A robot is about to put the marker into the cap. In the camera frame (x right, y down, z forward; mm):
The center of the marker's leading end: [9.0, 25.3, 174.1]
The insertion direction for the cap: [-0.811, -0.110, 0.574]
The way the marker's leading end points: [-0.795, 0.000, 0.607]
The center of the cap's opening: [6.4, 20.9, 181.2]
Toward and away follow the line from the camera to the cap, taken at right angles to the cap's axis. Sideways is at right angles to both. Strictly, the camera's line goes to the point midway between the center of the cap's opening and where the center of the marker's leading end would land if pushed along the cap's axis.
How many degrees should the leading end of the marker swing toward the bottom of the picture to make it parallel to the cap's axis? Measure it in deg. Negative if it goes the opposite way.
-6
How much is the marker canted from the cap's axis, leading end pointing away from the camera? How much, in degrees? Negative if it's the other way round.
3
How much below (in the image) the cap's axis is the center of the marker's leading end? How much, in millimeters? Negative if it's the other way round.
5
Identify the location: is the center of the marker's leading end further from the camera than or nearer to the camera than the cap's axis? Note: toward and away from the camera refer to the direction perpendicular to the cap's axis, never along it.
nearer
